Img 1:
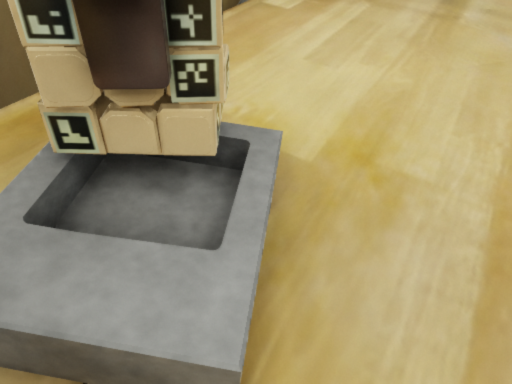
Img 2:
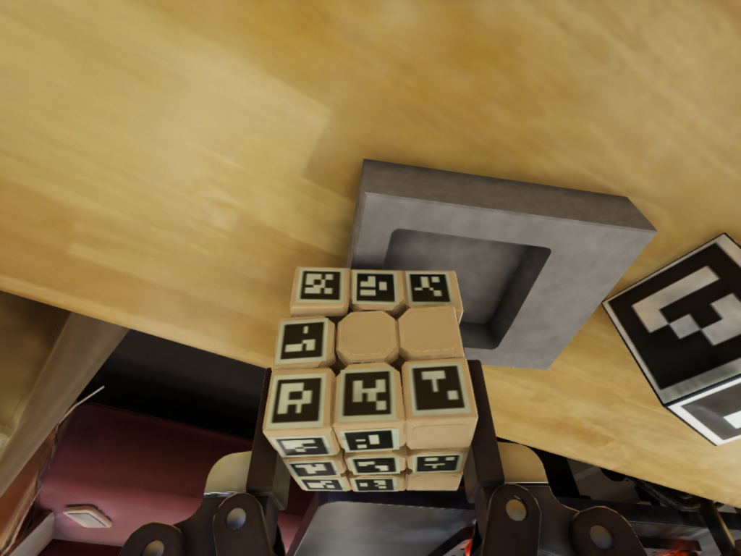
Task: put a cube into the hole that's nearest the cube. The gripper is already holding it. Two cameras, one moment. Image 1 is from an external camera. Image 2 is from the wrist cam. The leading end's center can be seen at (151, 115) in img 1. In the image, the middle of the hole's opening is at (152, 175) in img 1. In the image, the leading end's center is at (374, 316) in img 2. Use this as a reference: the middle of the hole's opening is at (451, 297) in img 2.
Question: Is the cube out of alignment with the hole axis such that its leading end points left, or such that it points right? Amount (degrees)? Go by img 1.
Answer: right, 3.6°

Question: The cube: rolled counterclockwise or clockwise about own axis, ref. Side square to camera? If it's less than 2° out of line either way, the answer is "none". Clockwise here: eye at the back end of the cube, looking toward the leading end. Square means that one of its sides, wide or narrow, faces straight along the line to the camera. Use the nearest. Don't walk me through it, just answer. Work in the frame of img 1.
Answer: clockwise

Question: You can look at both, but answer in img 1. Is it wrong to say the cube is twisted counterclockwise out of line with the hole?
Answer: No

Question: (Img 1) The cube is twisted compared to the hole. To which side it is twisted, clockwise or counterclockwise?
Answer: Counterclockwise

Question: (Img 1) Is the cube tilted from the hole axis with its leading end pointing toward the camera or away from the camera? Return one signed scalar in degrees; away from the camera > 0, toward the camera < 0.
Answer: -1.3

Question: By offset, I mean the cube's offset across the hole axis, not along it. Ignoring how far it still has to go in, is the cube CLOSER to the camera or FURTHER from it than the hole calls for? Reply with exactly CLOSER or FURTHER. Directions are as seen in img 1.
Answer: FURTHER

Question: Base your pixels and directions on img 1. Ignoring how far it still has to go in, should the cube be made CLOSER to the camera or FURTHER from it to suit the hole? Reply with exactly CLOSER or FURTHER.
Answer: CLOSER
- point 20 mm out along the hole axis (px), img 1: (147, 125)
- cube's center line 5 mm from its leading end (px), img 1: (150, 104)
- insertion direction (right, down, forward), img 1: [-0.09, 0.75, 0.65]
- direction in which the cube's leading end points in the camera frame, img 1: [-0.02, 0.76, 0.65]
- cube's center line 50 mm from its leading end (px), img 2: (377, 444)
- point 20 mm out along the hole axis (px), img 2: (461, 337)
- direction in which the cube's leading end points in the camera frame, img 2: [-0.02, -0.73, 0.69]
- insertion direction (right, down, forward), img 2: [-0.03, -0.68, 0.73]
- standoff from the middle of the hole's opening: 4.6 mm
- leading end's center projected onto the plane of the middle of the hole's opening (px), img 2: (373, 307)
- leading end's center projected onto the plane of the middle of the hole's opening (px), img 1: (152, 125)

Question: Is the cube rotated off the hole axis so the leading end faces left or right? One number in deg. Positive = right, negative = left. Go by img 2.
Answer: 1.2

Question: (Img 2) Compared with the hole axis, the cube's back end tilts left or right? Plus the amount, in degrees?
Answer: left, 1.2°
